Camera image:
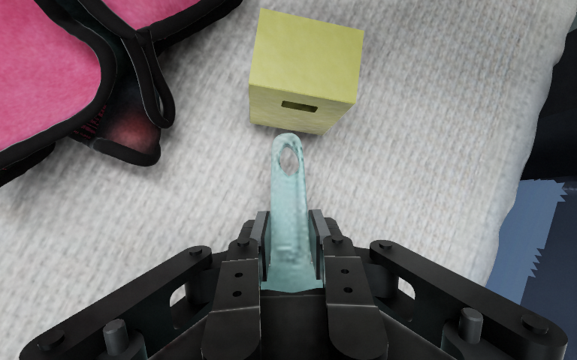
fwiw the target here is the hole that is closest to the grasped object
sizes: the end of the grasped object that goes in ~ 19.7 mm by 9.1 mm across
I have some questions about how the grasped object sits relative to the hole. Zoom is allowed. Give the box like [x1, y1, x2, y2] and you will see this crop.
[180, 90, 350, 260]
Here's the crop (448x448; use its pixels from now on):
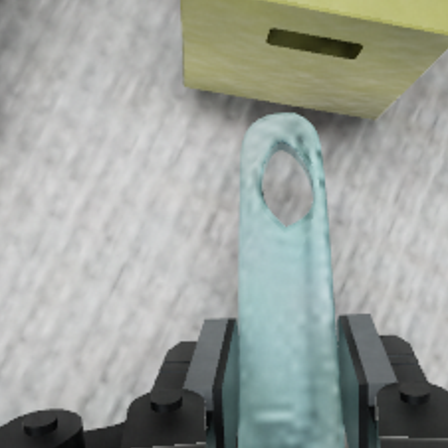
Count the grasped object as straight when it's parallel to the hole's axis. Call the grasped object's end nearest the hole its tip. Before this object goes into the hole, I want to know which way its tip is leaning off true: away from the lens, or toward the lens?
Away from the lens
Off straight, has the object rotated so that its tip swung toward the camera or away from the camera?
Away from the camera
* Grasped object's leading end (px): [281, 117]
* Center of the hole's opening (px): [314, 44]
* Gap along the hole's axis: 14 mm
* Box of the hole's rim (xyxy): [265, 27, 365, 60]
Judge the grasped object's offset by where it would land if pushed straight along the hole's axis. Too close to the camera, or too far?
Too far.
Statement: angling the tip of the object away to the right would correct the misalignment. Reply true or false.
true
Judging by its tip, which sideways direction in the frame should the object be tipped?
Right
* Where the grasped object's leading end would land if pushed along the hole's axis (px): [289, 61]
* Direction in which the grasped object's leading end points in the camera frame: [-0.04, -0.98, 0.18]
